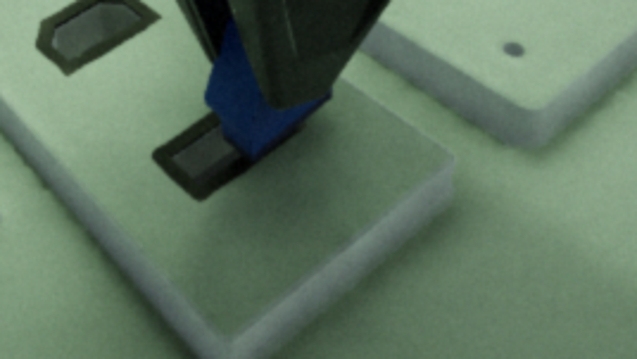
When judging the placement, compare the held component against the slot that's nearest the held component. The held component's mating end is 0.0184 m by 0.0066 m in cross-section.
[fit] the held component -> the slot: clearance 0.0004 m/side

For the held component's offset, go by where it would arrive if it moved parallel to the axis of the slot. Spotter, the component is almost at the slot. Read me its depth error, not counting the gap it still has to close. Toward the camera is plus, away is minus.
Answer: -3.0 mm

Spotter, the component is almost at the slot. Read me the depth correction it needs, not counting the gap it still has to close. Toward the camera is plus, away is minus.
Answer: +3.0 mm

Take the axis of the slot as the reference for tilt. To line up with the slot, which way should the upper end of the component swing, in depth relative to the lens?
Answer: Away from the lens

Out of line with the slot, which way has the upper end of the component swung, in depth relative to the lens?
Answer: Toward the lens

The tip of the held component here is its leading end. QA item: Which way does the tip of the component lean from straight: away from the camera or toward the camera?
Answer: The tip leans 5° away from the camera.

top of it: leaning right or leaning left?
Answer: left

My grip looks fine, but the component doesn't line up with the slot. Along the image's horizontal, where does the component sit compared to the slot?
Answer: To the right of it.
